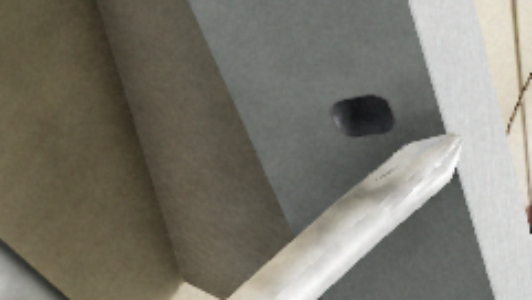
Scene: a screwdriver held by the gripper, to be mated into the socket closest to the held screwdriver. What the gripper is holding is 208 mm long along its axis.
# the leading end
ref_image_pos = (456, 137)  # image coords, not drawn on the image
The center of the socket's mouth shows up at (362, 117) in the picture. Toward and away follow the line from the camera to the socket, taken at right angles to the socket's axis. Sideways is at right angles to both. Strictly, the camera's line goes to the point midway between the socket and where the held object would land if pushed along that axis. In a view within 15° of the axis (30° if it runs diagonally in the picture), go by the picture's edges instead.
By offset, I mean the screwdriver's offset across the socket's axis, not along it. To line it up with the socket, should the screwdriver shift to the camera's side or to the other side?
the other side

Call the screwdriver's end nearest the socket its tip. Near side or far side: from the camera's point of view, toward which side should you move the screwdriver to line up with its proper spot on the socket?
Far side

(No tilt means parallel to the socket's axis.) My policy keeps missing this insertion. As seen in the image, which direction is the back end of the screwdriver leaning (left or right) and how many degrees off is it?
Left, 27 degrees
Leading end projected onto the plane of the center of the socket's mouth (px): (460, 108)
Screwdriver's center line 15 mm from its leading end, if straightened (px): (443, 240)
